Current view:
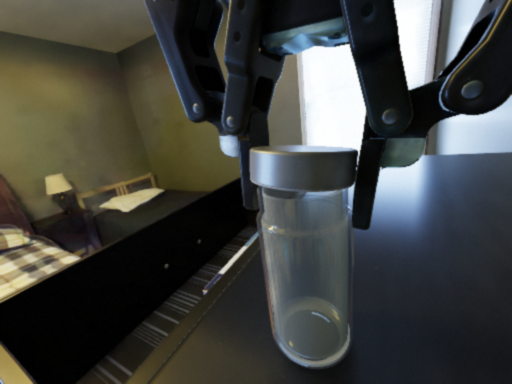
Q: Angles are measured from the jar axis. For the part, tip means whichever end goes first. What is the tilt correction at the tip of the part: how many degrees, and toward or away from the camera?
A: 4° away from the camera

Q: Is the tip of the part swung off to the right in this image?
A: No.

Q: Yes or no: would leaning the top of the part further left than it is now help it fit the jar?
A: yes

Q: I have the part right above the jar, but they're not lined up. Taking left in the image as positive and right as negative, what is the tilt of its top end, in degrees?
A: -7°
